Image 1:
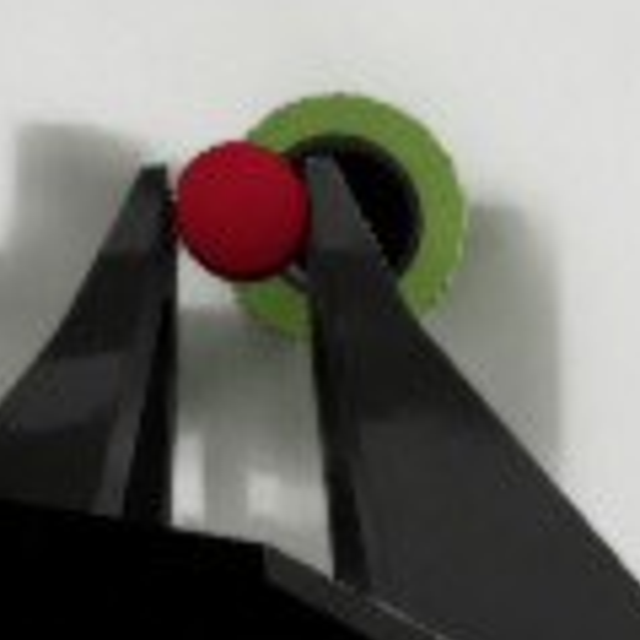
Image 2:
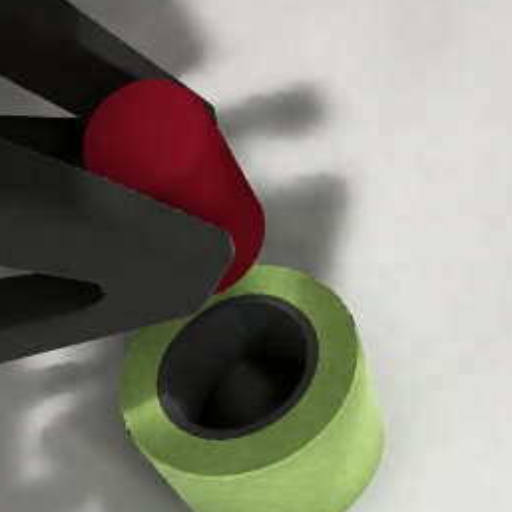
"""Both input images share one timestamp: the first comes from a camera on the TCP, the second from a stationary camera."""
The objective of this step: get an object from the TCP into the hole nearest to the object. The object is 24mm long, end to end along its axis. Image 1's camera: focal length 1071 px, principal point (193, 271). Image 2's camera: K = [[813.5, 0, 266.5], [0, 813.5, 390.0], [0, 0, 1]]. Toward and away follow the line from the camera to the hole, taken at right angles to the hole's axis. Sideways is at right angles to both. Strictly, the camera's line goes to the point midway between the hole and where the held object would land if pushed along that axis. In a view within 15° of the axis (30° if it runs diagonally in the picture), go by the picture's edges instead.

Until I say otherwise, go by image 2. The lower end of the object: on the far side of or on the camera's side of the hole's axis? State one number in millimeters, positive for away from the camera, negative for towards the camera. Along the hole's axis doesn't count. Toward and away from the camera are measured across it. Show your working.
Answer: Leading end at (204, 239), hole at (234, 362)
Gap along the axis ≈ 14.3 mm
Pushed straight in, it lands at (234, 301)
Its miss has a component of 54.8 px away from the camera
Scale that way ≈ 5.29 px/mm
Offset = 54.8 / 5.29 = 10.4 mm
Final answer: 10.4
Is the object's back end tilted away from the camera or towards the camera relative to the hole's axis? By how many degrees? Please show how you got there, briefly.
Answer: If it were straight, the object would be seen about 46° from end-on
It's seen about 33° from end-on
Its back end leans 46 - 33 = 13° towards the camera, so its leading end points away from the camera
Final answer: towards, 13°
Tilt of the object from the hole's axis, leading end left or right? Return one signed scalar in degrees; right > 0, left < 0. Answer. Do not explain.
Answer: 6
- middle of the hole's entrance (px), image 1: (334, 220)
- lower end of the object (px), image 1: (240, 215)
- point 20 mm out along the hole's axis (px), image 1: (320, 216)
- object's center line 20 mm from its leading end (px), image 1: (252, 213)
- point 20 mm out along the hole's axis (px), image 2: (188, 276)
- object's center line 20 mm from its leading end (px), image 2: (148, 160)
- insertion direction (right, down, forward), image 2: [0.25, 0.50, 0.83]
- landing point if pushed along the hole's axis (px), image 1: (258, 218)
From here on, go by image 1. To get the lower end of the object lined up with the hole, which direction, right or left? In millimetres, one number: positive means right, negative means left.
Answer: 11.1
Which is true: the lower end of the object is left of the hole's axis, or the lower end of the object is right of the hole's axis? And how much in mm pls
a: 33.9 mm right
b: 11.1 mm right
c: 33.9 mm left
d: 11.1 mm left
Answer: d
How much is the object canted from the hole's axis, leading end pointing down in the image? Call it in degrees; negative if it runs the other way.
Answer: -1
